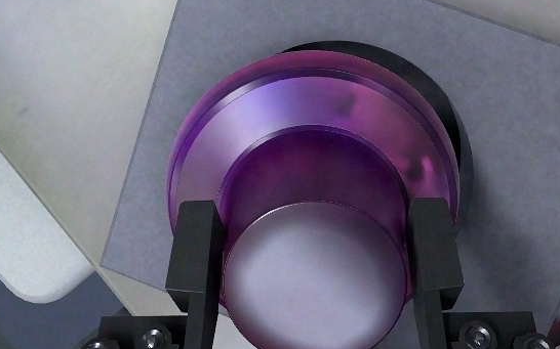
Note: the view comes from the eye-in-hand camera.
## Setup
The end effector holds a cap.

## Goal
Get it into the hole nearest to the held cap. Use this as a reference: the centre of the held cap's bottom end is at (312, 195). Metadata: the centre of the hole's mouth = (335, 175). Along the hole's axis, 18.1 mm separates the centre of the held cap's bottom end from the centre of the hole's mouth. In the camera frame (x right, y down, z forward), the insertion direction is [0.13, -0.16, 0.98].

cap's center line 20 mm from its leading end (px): (313, 227)
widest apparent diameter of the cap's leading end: 293 px
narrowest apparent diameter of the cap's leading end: 273 px
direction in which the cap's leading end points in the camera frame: [0.01, -0.24, 0.97]
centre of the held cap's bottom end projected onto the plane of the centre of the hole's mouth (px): (318, 176)
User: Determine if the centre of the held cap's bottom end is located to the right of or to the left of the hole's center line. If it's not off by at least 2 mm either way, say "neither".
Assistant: left
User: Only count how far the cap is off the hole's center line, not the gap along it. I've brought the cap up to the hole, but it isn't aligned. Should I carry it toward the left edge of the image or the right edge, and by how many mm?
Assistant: The right edge, 4.4 mm
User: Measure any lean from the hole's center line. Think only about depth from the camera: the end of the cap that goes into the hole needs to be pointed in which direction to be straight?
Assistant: Away from the camera
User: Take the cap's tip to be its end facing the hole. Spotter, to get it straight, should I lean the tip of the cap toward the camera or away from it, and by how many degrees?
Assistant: Away from the camera, 2°
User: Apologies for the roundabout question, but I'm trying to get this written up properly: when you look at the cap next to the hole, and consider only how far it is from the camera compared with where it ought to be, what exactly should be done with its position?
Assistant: Move it closer to the camera
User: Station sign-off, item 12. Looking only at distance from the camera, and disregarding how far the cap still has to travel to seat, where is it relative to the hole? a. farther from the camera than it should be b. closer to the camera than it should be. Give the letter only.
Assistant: a
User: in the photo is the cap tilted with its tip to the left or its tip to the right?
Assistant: left
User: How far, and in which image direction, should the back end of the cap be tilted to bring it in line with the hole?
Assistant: 8° to the left
